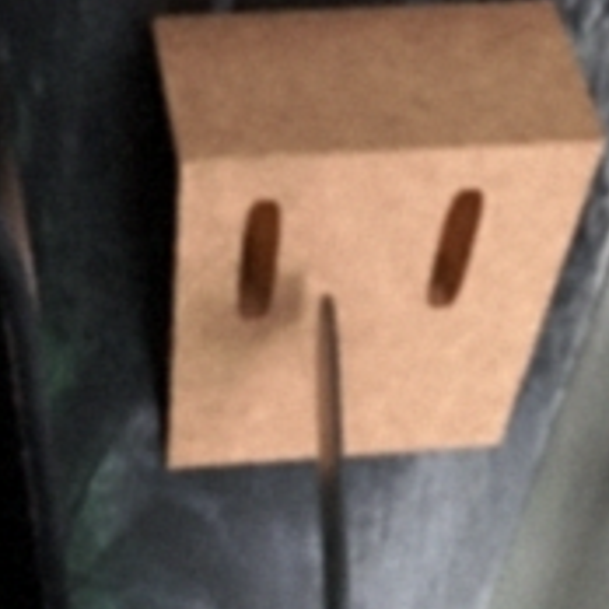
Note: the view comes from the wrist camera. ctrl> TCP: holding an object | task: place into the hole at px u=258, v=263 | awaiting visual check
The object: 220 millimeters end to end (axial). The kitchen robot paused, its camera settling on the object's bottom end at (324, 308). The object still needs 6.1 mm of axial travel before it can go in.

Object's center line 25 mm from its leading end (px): (328, 409)
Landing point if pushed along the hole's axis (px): (318, 285)
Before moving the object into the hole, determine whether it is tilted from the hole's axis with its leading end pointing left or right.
Right
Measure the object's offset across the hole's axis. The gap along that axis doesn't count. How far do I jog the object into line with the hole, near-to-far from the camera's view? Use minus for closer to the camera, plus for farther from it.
-8.6 mm
